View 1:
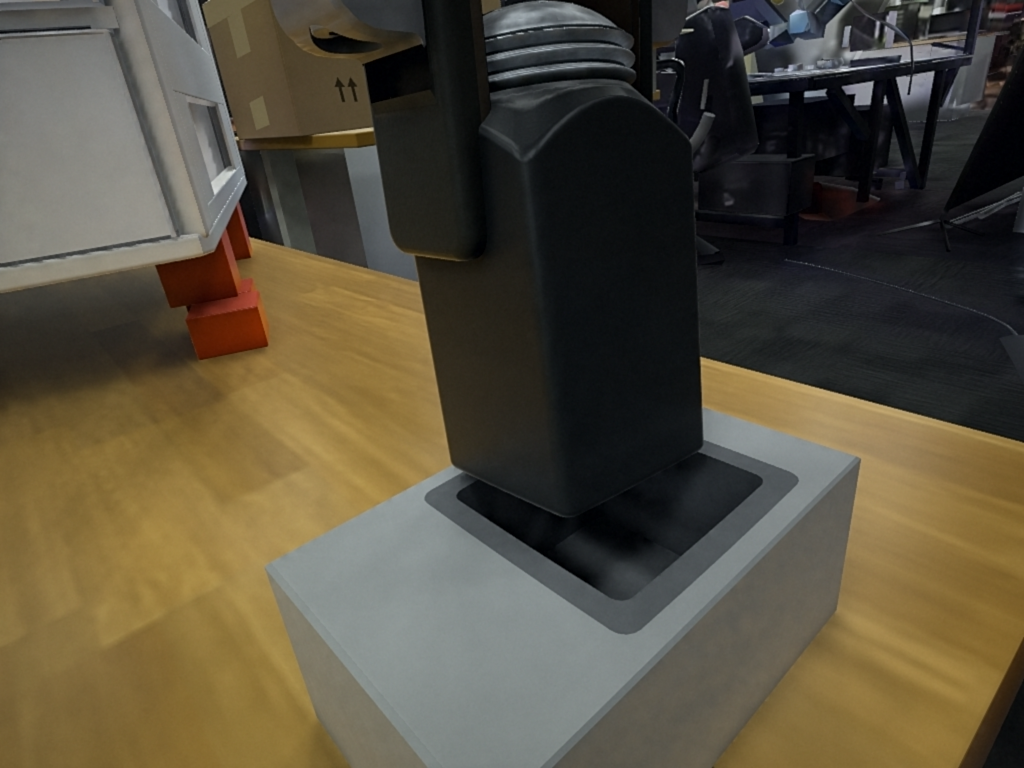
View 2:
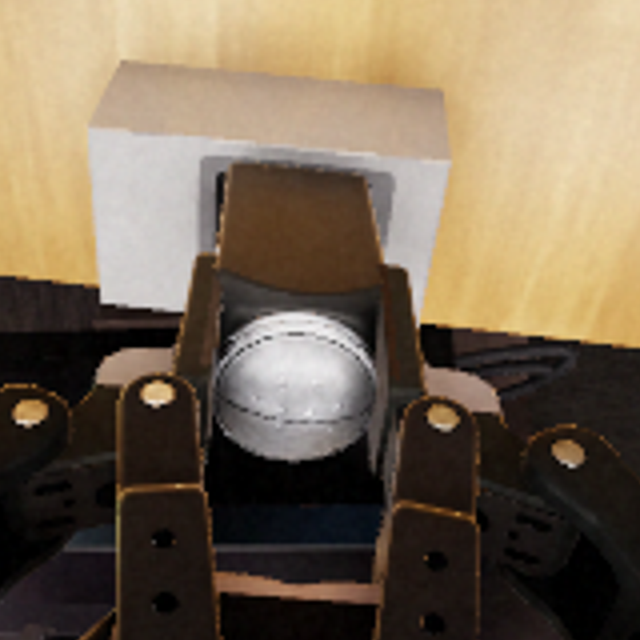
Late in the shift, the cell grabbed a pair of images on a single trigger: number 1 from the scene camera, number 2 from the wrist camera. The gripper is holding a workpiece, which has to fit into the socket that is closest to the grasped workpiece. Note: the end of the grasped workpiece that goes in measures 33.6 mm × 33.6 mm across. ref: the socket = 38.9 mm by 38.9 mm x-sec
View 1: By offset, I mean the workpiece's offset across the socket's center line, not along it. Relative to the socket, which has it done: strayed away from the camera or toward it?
away

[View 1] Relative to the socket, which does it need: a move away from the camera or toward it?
toward

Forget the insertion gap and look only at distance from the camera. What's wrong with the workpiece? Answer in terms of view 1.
Too far from the camera.

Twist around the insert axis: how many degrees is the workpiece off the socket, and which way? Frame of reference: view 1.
3.0°, clockwise

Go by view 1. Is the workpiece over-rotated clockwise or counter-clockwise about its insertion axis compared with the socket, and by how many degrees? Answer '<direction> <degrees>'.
clockwise 3.0

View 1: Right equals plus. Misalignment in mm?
-5 mm

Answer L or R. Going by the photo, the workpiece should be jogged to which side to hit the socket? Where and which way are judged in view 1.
R

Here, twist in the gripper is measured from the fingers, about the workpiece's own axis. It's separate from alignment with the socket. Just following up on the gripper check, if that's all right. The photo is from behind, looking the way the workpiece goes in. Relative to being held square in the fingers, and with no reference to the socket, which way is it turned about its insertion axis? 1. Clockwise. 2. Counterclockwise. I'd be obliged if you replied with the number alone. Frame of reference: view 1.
1

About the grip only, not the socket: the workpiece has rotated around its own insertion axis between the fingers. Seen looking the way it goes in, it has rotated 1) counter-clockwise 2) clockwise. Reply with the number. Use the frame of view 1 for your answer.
2

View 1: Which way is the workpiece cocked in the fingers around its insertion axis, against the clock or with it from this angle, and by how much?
With the clock, 1.8°

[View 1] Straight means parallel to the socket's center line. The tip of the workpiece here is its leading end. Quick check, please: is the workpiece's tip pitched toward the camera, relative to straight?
Yes

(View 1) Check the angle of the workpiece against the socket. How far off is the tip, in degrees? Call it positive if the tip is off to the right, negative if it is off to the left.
+2.4°

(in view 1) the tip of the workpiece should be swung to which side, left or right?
left

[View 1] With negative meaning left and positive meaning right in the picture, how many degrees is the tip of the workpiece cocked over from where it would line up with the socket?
2.4°
